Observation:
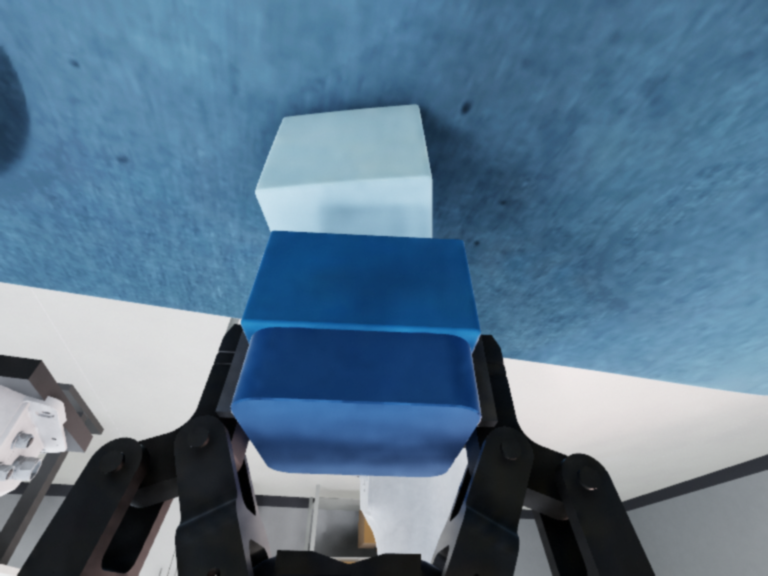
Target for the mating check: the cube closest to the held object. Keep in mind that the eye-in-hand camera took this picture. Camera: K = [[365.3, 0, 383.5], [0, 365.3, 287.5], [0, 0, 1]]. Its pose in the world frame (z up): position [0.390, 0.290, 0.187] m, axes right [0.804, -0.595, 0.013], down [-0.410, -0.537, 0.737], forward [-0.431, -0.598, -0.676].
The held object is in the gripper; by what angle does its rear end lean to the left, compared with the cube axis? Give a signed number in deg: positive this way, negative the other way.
2
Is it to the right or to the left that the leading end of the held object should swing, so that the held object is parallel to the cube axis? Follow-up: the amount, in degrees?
left, 2°
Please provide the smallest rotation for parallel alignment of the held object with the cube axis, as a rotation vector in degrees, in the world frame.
[0, 2, 0]
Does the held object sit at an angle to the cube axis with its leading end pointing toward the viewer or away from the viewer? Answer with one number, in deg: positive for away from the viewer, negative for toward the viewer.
-1
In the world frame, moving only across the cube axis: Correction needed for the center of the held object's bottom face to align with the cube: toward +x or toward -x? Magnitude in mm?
-x, 5.5 mm
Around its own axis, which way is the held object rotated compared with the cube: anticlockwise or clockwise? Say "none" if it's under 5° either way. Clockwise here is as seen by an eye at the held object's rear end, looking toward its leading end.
clockwise
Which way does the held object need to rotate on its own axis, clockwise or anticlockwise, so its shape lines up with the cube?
anticlockwise
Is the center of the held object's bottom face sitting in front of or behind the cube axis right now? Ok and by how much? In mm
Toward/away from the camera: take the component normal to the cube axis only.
in front, 2.8 mm
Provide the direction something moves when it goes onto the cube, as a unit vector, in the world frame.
[0.00, 0.00, -1.00]
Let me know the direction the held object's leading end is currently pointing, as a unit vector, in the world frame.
[0.04, 0.00, -1.00]
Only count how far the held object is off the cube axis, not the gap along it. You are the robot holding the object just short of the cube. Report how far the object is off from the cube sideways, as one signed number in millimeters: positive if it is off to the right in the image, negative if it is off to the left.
+4.9 mm
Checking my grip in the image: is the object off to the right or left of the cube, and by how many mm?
Right, 4.9 mm
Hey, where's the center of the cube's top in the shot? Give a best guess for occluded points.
[356, 255]
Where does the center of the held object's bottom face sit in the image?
[366, 296]
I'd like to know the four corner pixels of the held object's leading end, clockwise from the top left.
[269, 229], [465, 239], [435, 344], [295, 338]
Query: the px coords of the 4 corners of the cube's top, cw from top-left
[255, 194], [433, 179], [431, 301], [301, 309]
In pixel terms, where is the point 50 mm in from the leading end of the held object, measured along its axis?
[358, 427]
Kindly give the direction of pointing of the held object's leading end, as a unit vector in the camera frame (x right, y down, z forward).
[0.02, -0.75, 0.66]
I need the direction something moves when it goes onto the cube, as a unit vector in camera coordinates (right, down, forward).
[-0.01, -0.74, 0.68]
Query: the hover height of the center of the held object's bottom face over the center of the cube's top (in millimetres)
26.1 mm
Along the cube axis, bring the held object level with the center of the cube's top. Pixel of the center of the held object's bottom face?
[367, 251]
